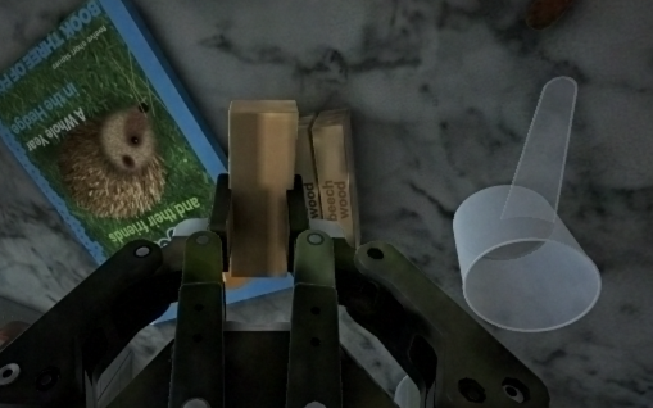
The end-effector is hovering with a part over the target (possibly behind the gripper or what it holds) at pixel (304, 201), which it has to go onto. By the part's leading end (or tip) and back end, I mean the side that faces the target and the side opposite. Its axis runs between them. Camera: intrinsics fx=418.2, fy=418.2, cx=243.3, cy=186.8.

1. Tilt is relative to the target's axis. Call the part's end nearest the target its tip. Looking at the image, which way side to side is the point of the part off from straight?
Left
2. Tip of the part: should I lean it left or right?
Right.
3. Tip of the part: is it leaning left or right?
Left.
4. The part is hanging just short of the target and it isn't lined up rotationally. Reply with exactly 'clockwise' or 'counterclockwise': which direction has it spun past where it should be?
clockwise
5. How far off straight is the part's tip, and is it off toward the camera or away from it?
5°, away from the camera
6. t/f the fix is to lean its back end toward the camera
false
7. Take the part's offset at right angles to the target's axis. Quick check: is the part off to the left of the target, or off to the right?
It's off to the left.
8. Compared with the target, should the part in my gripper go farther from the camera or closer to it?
It should go farther from the camera.
